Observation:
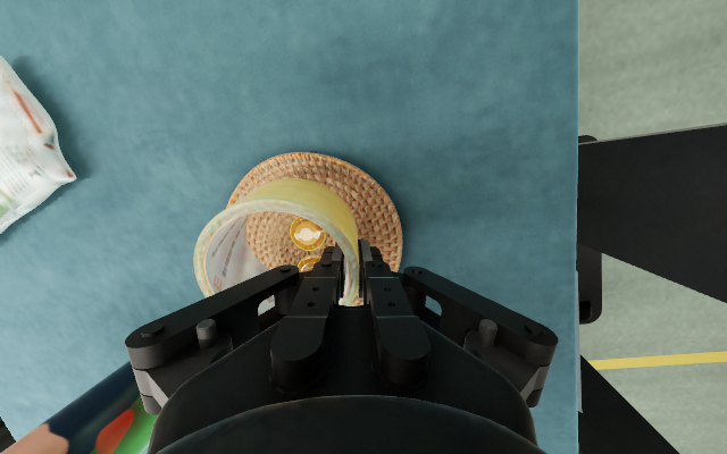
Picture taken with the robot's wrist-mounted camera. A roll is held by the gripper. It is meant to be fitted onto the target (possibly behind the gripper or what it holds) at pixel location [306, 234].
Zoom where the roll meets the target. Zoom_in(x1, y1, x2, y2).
zoom_in(200, 140, 380, 320)
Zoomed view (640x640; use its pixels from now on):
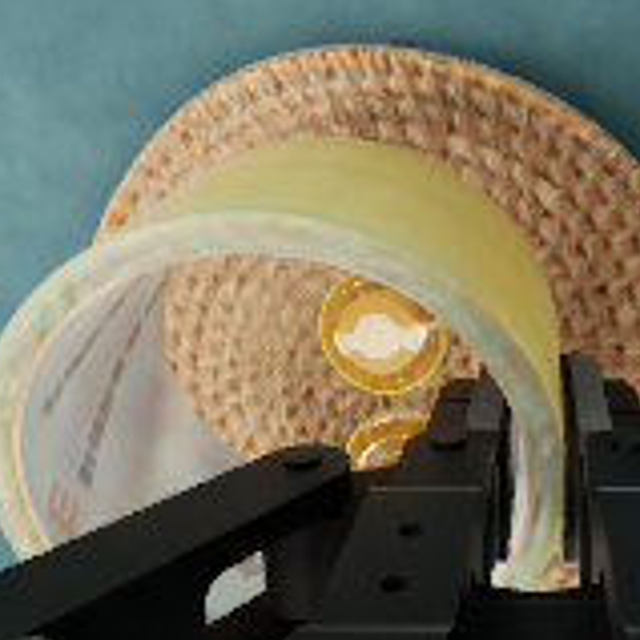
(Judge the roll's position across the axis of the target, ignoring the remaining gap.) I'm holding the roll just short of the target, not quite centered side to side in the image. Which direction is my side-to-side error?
Leftward.
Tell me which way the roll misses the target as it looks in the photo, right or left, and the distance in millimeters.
Left, 1.9 millimeters
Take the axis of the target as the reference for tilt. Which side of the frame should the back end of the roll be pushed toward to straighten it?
Left
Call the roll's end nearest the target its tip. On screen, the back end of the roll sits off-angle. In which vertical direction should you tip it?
Up
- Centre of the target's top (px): (376, 335)
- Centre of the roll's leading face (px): (350, 344)
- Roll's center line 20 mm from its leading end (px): (328, 389)
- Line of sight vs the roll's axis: 28°
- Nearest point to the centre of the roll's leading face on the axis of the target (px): (358, 348)
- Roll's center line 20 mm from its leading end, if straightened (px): (309, 373)
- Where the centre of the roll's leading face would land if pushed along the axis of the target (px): (368, 331)
